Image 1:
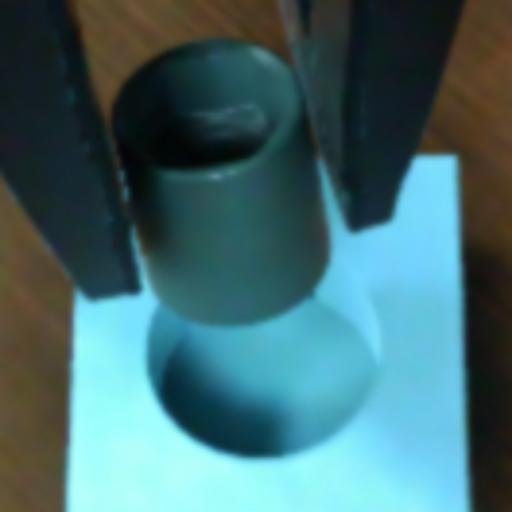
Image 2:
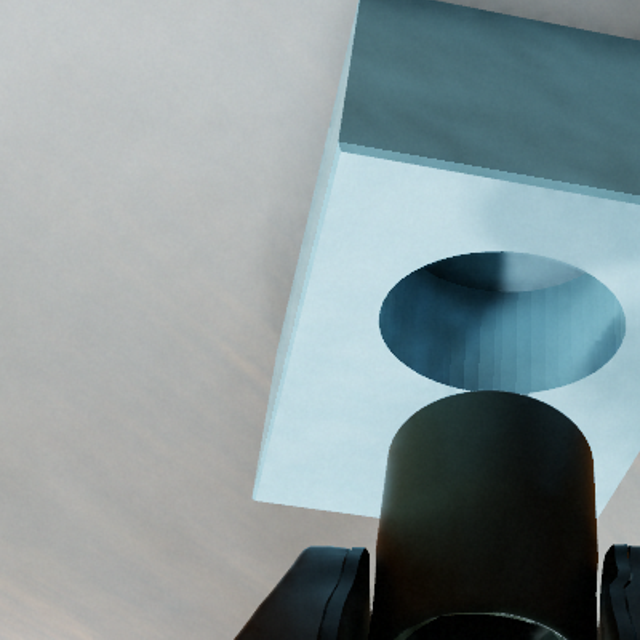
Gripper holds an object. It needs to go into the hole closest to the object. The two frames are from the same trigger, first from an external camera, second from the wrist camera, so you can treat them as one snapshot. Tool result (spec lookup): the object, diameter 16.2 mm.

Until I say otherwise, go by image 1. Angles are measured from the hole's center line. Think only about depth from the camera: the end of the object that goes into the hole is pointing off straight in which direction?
Toward the camera
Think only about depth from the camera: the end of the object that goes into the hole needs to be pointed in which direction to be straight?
Away from the camera
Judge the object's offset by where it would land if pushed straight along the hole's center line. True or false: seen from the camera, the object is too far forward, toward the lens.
False
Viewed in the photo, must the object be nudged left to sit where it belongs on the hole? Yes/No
No
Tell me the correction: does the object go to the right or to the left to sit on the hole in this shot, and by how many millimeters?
To the right, 0.7 millimeters
